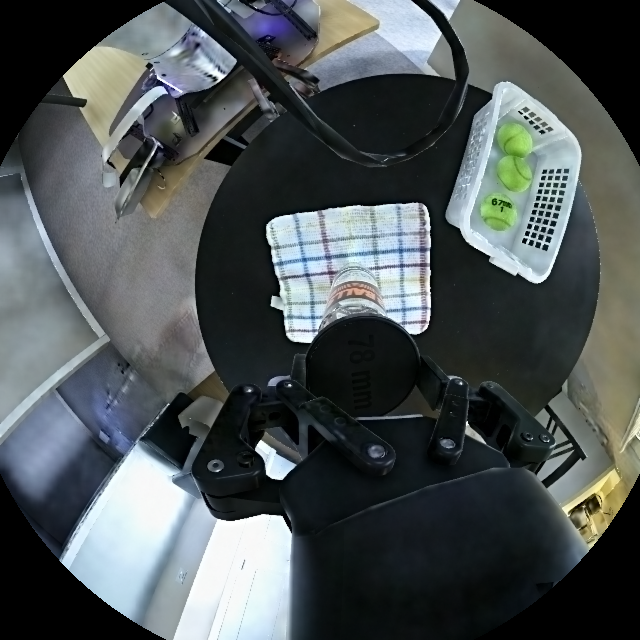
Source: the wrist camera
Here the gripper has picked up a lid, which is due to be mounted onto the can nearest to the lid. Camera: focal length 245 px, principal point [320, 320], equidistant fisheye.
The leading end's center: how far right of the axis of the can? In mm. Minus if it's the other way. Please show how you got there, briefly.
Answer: Leading end at [361, 369], can at [355, 340]
Gap along the axis ≈ 72.3 mm
Pushed straight on, it lands at [359, 322]
Its miss has a component of 5.0 px right
Scale that way ≈ 1.04 px/mm
Offset = 5.0 / 1.04 = 4.8 mm
Answer: +4.8
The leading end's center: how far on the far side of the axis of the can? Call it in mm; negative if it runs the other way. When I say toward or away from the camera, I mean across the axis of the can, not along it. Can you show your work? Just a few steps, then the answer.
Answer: Leading end at [361, 369], can at [355, 340]
Gap along the axis ≈ 72.3 mm
Pushed straight on, it lands at [359, 322]
Its miss has a component of 17.2 px toward the camera
Scale that way ≈ 0.93 px/mm
Offset = 17.2 / 0.93 = 18.5 mm
Answer: -18.5
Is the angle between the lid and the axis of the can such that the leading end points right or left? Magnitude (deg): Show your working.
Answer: Leading end at [361, 369]
10 mm back along its center line: [364, 376]
If it were straight, that would be at [362, 378]
The difference has a component of 2.3 px right
At about 1.55 px/mm, that's 2.3 / 1.55 = 1.5 mm
Its rear end leans asin(1.5 / 10) = 9° that way, so its leading end points left
Answer: Left, 9°
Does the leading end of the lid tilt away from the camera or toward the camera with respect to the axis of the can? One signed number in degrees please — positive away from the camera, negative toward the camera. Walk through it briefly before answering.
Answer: Leading end at [361, 369]
10 mm back along its center line: [364, 376]
If it were straight, that would be at [362, 378]
The difference has a component of 1.9 px toward the camera
At about 1.21 px/mm, that's 1.9 / 1.21 = 1.6 mm
Its rear end leans asin(1.6 / 10) = 9° that way, so its leading end points away from the camera
Answer: +9
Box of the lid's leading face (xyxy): [304, 312, 416, 415]
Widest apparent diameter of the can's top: 76 px
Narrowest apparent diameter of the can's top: 67 px
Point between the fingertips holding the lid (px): [360, 363]
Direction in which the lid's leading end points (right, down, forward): [-0.01, -0.26, 0.96]
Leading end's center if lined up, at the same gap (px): [355, 389]
